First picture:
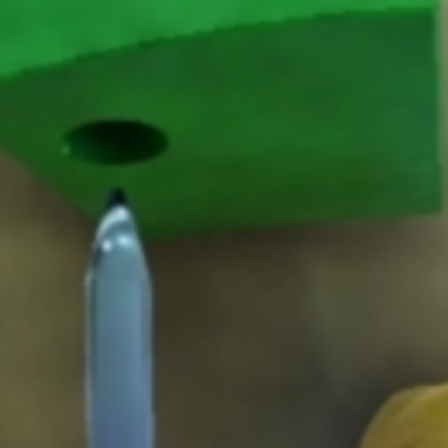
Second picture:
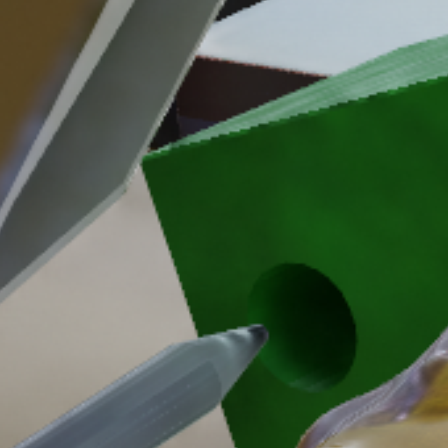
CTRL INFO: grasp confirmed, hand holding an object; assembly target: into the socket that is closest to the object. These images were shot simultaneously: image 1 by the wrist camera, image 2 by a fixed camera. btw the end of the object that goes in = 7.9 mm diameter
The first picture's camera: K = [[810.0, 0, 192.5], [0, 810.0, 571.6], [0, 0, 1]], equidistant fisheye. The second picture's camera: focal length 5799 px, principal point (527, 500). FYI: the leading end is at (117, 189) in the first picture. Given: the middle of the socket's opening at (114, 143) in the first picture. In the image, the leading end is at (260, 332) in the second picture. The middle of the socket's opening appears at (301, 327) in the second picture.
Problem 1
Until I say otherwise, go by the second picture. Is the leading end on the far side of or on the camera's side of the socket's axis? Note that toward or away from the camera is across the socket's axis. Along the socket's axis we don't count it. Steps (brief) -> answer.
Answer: The second picture: leading end at (260, 332), socket at (301, 327)
The first picture: leading end at (117, 189), socket at (114, 143)
Let g be the gap along the axis, d the offset away from the second picture's camera, and s the offset downward in the second picture
s ≈ -1.2 mm
In the second picture it looks 3.9 mm out along the axis: 0.65 g + 0.76 d = 3.9
In the first picture it looks 0.3 mm across the axis (right is positive): -0.85 d + 0.52 s = 0.3
Solving: g = 7.3 mm, d = -1.1 mm
Final answer: camera's side
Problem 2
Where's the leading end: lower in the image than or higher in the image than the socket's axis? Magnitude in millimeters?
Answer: 1.2 mm higher
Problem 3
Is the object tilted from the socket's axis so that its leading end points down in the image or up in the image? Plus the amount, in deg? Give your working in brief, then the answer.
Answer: Leading end at (260, 332)
20 mm back along its center line: (140, 412)
If it were straight, that would be at (138, 390)
The difference has a component of 21.3 px down in the image
At about 10.29 px/mm, that's 21.3 / 10.29 = 2.1 mm
Its tail end leans asin(2.1 / 20) = 6° that way, so its leading end points up in the image
Final answer: 6° up
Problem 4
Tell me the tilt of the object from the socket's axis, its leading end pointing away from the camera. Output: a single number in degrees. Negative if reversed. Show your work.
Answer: If it were straight, the object would be seen about 41° from end-on
It's seen about 44° from end-on
Its tail end leans 44 - 41 = 3° away from the camera, so its leading end points towards the camera
Final answer: -3
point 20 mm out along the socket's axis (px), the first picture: (115, 289)
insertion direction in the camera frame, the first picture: [-0.02, -1.00, -0.08]
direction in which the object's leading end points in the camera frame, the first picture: [-0.02, -0.98, -0.19]
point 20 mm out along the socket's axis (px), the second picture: (181, 384)
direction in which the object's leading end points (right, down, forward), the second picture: [0.55, -0.41, 0.73]
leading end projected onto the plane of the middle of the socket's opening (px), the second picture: (303, 312)
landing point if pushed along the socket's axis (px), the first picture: (116, 138)
